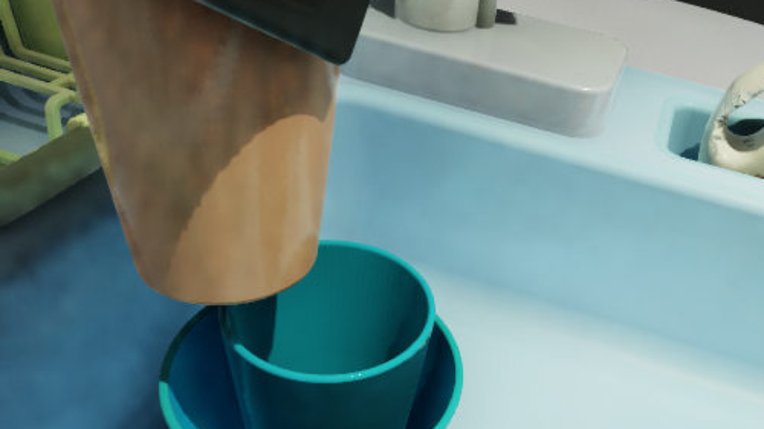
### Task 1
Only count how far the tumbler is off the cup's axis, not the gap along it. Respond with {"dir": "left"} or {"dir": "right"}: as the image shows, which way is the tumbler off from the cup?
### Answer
{"dir": "left"}

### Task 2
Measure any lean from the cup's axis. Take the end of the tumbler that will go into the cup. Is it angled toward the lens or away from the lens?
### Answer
Toward the lens

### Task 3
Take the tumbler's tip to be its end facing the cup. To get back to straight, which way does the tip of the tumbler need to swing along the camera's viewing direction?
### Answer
Away from the camera

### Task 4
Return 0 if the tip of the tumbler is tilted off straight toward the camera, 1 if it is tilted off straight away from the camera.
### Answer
0
